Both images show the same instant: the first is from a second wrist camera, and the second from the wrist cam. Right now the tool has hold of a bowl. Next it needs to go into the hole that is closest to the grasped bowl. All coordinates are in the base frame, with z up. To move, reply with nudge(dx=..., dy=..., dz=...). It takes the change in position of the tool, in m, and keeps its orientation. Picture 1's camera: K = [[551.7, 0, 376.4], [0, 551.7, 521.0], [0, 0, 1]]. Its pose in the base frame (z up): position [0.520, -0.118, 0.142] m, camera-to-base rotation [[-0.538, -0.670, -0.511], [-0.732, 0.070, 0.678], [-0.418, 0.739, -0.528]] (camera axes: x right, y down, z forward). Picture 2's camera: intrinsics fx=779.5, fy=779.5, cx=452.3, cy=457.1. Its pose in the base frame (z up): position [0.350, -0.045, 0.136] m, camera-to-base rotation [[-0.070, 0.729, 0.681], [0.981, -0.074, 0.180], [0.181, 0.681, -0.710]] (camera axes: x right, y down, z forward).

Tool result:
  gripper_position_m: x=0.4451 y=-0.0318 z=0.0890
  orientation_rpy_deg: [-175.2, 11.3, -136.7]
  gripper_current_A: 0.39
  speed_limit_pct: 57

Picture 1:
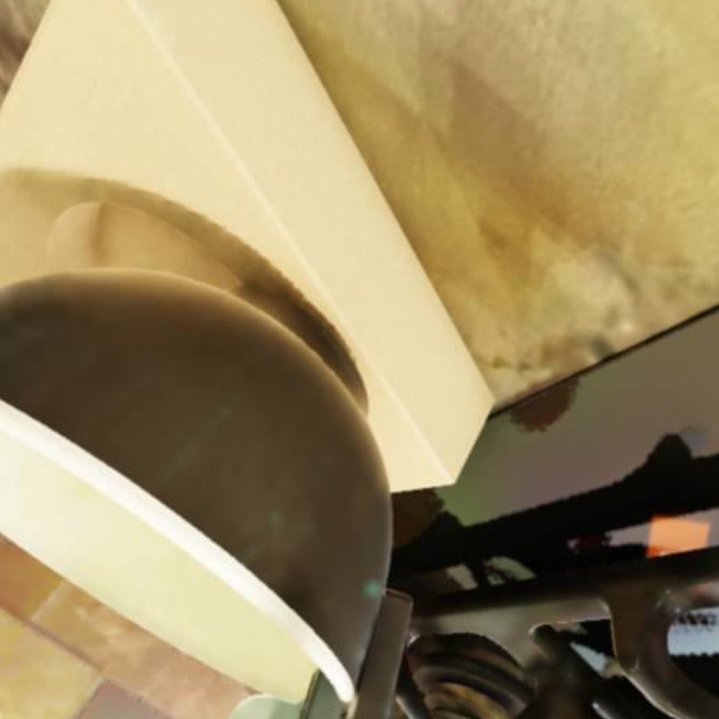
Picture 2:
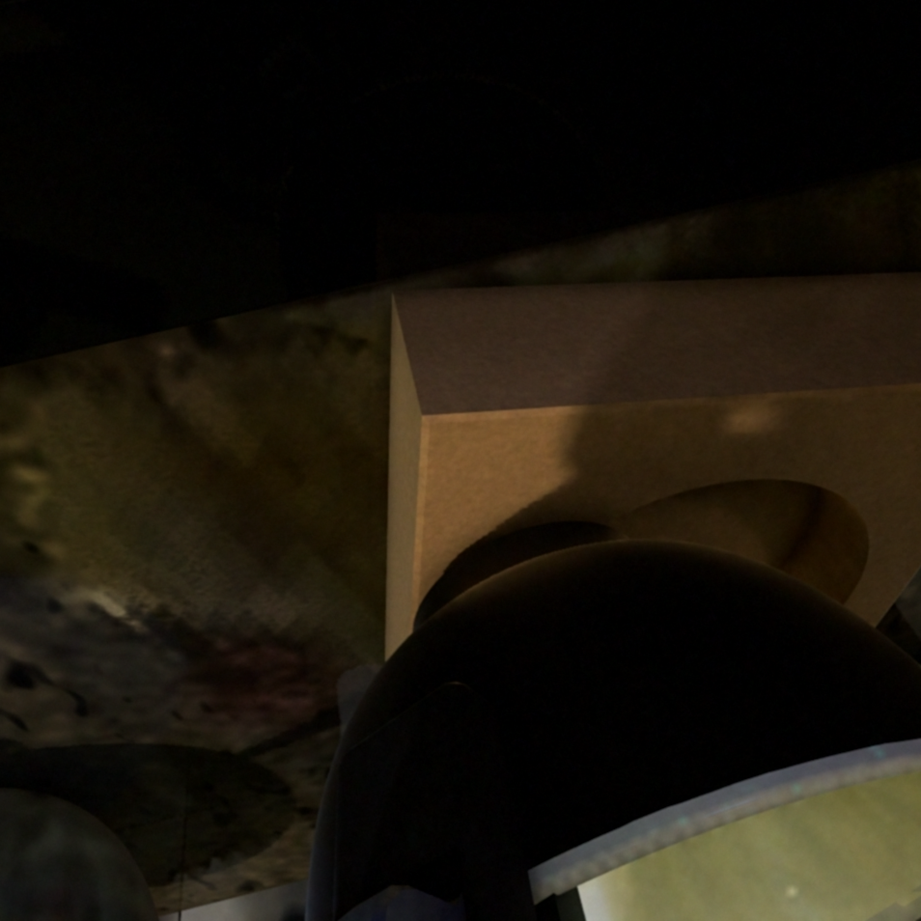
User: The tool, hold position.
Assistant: nudge(dx=0.0000, dy=0.0000, dz=0.0000)
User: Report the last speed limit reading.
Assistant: 57%
